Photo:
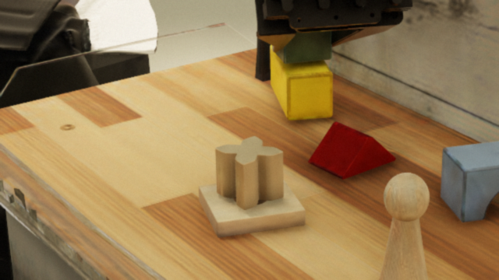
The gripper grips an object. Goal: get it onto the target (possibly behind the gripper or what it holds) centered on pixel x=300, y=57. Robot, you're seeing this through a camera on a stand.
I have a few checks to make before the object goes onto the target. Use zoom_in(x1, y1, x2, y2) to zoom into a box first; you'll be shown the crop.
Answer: zoom_in(250, 0, 370, 120)
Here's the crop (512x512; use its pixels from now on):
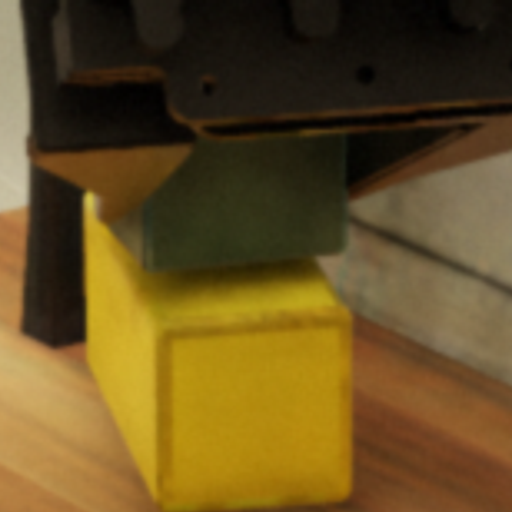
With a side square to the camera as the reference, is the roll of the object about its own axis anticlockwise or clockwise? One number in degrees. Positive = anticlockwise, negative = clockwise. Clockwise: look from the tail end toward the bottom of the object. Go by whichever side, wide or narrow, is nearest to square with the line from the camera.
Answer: 15
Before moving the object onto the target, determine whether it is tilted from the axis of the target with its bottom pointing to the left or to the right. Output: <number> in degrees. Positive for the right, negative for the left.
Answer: 1
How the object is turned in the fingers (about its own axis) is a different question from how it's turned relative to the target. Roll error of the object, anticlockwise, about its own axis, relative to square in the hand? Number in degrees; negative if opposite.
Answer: 2
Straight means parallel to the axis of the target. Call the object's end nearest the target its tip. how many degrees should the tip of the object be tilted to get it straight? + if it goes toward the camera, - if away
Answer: -2°
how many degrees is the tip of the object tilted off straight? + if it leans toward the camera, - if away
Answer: +2°
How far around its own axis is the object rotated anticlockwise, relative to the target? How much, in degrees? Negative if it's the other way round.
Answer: 5
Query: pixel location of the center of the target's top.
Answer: (213, 244)
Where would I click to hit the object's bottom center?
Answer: (219, 236)
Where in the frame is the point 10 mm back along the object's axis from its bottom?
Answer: (218, 169)
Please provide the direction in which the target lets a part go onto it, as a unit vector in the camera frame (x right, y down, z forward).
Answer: [0.02, 0.92, 0.40]
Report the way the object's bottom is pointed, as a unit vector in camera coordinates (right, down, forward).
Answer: [0.03, 0.93, 0.36]
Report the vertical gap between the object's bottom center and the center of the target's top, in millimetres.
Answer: 2 mm
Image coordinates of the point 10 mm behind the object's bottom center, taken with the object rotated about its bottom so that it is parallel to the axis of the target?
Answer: (219, 170)
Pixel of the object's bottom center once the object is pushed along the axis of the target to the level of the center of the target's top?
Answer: (219, 249)
